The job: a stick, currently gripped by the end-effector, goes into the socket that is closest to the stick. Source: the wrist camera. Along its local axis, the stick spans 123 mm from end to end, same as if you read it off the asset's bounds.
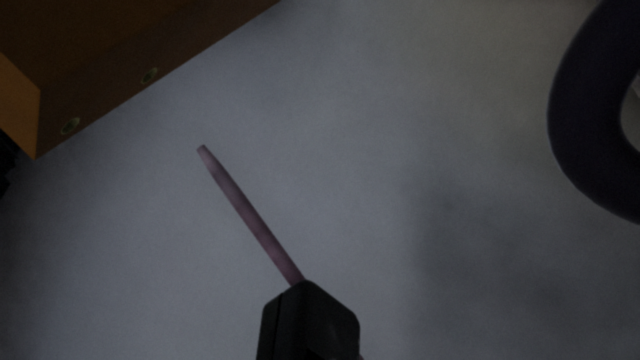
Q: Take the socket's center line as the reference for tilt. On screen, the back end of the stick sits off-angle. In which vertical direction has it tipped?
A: Down
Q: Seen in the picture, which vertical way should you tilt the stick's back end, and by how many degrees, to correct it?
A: Up, 10°
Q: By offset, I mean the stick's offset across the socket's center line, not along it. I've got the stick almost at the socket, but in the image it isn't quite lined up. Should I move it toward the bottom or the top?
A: top
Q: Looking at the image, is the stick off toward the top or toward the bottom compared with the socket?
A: It's off toward the bottom of the image.
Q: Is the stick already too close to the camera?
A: No
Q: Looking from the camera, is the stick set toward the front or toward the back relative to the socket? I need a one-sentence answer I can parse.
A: It is set toward the back.
